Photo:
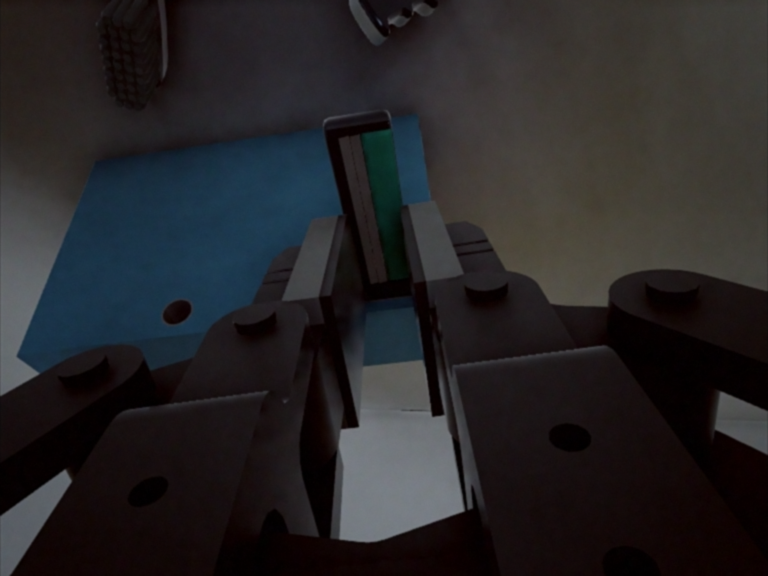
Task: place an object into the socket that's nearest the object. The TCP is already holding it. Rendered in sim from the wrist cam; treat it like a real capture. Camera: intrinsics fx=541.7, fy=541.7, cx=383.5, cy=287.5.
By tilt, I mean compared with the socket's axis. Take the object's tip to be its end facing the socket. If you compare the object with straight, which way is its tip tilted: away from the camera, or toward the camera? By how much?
Toward the camera, 8 degrees
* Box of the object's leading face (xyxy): [361, 272, 413, 293]
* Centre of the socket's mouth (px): [387, 286]
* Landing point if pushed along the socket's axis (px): [387, 284]
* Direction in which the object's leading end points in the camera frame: [0.14, 0.69, 0.71]
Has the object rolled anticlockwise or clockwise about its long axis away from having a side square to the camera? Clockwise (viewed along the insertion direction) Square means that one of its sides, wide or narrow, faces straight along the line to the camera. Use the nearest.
Clockwise
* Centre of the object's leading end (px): [387, 282]
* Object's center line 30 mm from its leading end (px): [364, 162]
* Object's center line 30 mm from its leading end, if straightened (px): [364, 176]
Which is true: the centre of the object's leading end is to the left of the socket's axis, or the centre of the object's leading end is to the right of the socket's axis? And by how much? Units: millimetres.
0 mm
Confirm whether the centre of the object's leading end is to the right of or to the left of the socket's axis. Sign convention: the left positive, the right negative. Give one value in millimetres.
0
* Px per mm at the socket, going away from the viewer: 3.7
